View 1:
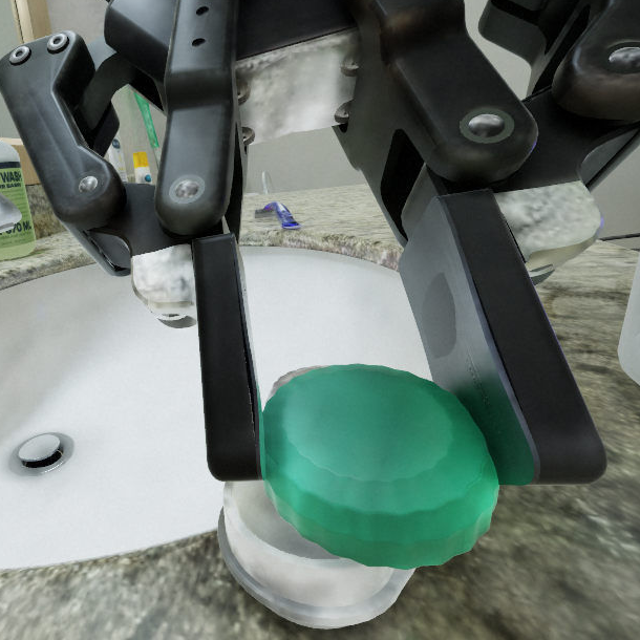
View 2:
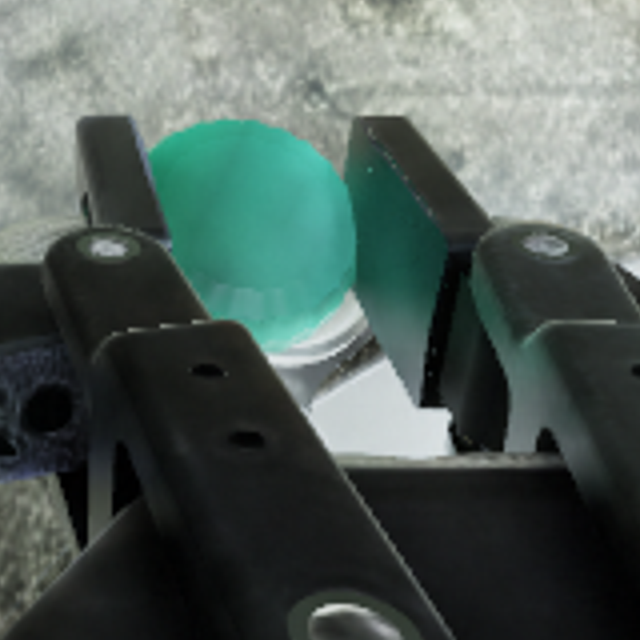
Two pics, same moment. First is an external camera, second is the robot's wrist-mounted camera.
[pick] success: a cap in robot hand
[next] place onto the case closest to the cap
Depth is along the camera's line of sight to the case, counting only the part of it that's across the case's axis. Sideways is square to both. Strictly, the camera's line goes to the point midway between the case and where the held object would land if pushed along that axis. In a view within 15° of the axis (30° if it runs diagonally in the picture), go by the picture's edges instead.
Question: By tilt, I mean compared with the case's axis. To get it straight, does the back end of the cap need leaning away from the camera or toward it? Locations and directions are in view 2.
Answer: Toward the camera
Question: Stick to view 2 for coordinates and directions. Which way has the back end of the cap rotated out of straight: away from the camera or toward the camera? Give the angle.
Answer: Away from the camera, 13°
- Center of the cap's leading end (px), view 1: (363, 465)
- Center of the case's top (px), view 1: (304, 495)
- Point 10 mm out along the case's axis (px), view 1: (303, 444)
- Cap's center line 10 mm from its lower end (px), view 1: (360, 418)
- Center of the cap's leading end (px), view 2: (230, 245)
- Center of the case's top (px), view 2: (289, 259)
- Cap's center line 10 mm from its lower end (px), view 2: (245, 211)
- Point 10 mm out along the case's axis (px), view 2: (300, 241)
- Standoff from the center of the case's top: 6.9 mm
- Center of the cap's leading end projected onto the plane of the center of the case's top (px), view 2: (225, 258)
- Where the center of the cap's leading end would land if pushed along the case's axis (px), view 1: (361, 500)
